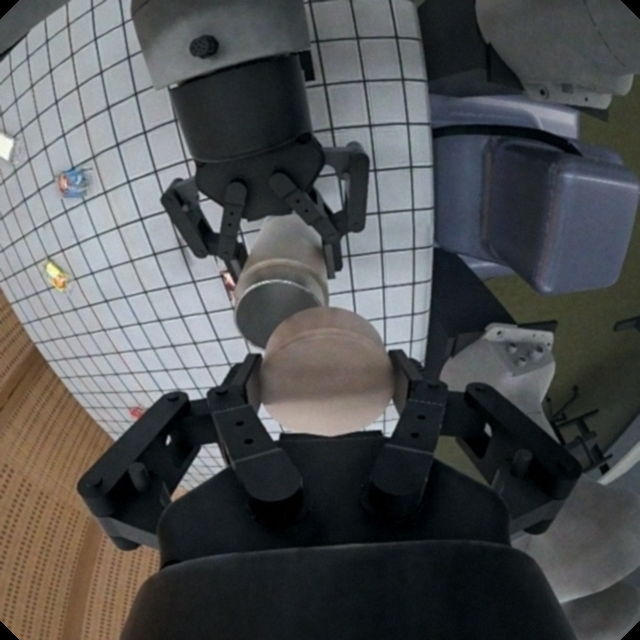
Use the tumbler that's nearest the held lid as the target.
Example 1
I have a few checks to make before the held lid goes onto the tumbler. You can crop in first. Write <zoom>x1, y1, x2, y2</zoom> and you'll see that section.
<zoom>140, 200, 420, 480</zoom>
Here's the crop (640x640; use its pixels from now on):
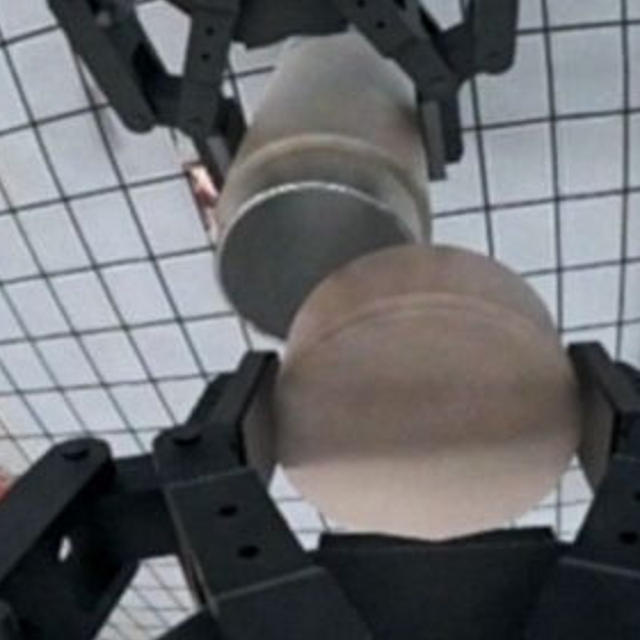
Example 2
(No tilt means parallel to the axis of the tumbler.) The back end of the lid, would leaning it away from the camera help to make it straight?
Yes
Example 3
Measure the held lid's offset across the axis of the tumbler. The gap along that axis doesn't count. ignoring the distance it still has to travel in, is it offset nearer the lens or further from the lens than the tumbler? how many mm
further from the lens, 1 mm
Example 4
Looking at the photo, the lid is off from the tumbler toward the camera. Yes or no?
No
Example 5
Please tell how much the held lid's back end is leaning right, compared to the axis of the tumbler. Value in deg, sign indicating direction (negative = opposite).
-1
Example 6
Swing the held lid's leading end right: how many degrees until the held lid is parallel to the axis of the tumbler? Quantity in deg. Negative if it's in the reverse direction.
-1
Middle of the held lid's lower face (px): [423, 370]
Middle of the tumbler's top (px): [317, 275]
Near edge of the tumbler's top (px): [316, 181]
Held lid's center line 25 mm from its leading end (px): [427, 438]
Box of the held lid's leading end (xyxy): [286, 242, 560, 474]
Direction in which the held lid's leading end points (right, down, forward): [-0.01, -0.42, 0.91]
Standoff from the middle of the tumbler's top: 33 mm
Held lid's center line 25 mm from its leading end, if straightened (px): [428, 455]
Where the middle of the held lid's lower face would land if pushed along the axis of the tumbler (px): [418, 284]
